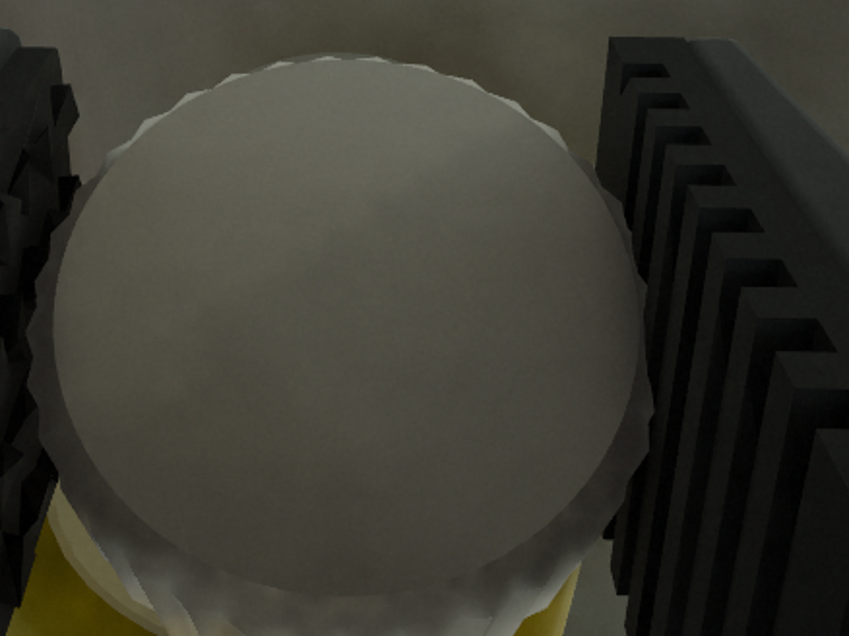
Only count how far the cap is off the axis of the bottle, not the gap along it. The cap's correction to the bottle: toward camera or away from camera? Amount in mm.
Away from camera, 15.5 mm.
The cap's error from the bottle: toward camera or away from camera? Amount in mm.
Toward camera, 15.5 mm.
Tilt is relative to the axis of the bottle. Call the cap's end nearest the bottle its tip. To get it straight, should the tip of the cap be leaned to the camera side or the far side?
Lean it 3° to the camera side.
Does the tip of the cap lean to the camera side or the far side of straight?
It leans to the far side, by 3°.
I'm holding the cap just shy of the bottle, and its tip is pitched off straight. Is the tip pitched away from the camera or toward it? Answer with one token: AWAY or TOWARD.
AWAY
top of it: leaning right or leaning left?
left
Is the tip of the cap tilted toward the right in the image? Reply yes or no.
yes
